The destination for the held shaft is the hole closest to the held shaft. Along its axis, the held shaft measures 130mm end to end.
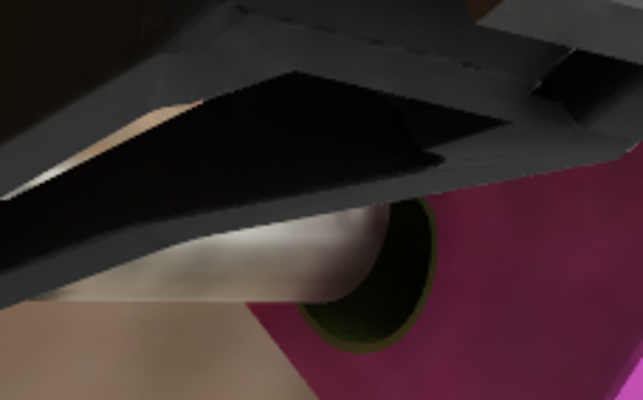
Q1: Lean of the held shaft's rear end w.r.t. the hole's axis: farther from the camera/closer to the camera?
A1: Farther
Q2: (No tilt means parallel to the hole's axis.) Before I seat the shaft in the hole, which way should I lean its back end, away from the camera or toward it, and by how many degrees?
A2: Toward the camera, by 2 degrees.
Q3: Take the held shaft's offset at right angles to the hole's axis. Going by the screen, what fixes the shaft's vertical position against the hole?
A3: Bring it lower
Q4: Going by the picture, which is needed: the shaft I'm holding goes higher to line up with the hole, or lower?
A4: lower
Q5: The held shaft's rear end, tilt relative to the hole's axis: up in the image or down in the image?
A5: Up
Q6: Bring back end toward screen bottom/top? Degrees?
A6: Toward screen bottom, 3°
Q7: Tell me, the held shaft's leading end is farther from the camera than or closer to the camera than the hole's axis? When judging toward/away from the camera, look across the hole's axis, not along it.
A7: Farther
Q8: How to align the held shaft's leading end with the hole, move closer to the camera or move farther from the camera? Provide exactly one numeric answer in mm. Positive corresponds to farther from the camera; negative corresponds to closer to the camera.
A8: -1.8
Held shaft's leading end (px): (332, 201)
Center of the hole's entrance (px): (358, 240)
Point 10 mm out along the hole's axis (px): (284, 244)
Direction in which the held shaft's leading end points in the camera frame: [0.75, 0.01, 0.66]
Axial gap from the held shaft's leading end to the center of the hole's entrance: 1.5 mm
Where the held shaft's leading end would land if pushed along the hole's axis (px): (343, 201)
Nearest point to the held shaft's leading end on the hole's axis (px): (347, 241)
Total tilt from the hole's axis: 3°
